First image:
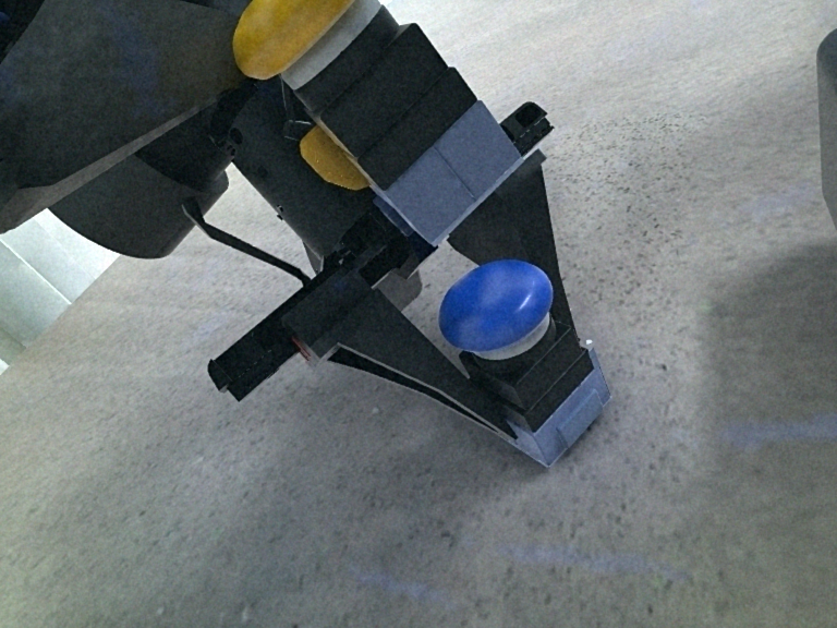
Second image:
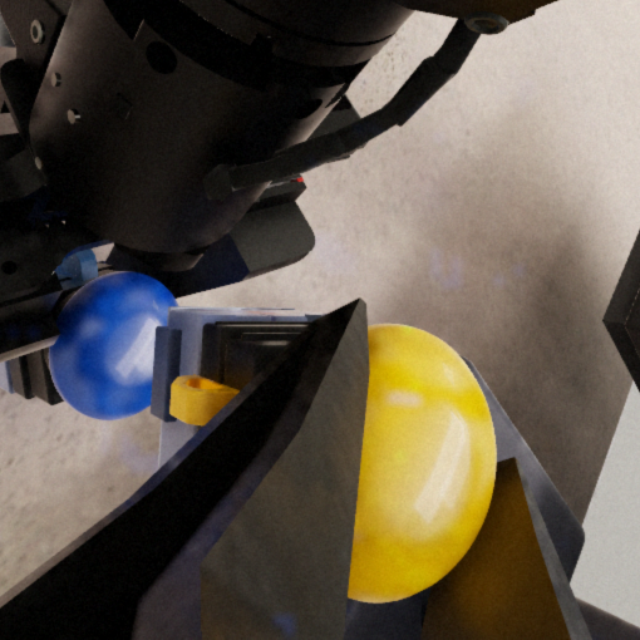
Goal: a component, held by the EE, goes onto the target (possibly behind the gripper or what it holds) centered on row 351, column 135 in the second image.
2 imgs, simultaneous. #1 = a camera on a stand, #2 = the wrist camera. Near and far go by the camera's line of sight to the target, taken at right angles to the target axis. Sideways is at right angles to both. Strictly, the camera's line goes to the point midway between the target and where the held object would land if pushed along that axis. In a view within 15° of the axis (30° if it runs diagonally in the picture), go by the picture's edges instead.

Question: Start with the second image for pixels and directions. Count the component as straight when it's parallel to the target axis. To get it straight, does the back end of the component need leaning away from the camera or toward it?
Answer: Away from the camera
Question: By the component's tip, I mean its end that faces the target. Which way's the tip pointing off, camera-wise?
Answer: Away from the camera.
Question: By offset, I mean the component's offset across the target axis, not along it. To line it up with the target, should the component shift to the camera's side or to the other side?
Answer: the camera's side
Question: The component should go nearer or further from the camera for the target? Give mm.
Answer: Nearer, 4 mm.
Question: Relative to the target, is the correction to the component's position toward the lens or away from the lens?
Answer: Toward the lens
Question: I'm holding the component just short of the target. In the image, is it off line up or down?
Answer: down
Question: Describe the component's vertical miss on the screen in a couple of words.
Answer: Too far down
